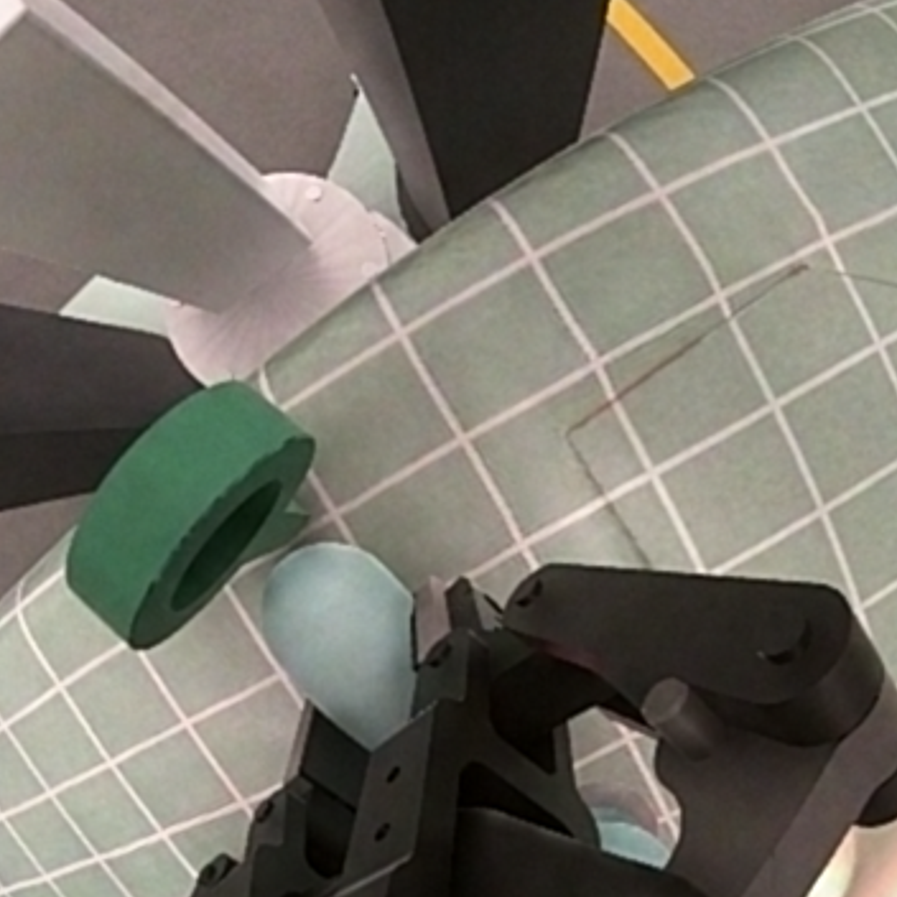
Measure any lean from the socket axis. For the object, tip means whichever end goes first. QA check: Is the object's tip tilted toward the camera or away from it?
The tip is tilted 4.4° away from the camera.

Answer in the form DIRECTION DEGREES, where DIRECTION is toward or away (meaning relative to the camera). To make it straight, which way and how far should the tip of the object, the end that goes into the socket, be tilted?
toward 4.4

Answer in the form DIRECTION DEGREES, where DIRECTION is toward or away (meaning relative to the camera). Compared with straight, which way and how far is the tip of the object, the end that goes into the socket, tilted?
away 4.4

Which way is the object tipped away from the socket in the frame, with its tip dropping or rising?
rising

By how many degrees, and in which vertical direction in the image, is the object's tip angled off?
9.0° up

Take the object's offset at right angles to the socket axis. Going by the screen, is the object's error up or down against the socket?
The error is up on the screen.

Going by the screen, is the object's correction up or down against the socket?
The correction is down on the screen.

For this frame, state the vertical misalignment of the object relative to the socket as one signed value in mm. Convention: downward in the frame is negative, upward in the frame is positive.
+5.6 mm
